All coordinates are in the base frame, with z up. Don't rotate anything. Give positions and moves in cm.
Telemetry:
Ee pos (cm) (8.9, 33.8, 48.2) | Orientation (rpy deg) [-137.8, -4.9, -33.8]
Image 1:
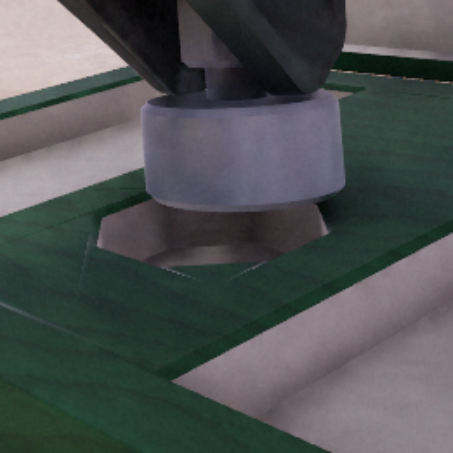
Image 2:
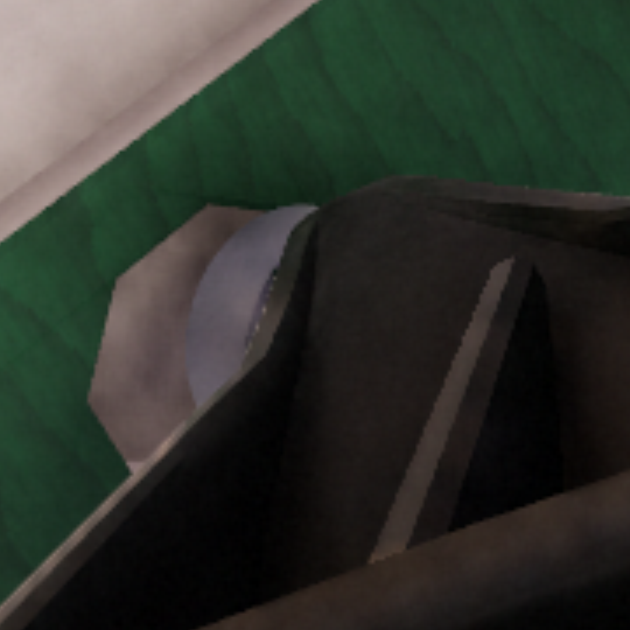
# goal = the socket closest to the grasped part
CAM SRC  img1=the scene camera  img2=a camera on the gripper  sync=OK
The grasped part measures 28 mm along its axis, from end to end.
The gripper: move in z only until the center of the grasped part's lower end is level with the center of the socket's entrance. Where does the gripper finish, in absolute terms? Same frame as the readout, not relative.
(8.9, 33.8, 48.0)
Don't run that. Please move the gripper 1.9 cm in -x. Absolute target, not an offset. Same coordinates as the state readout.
(7.0, 33.8, 48.2)
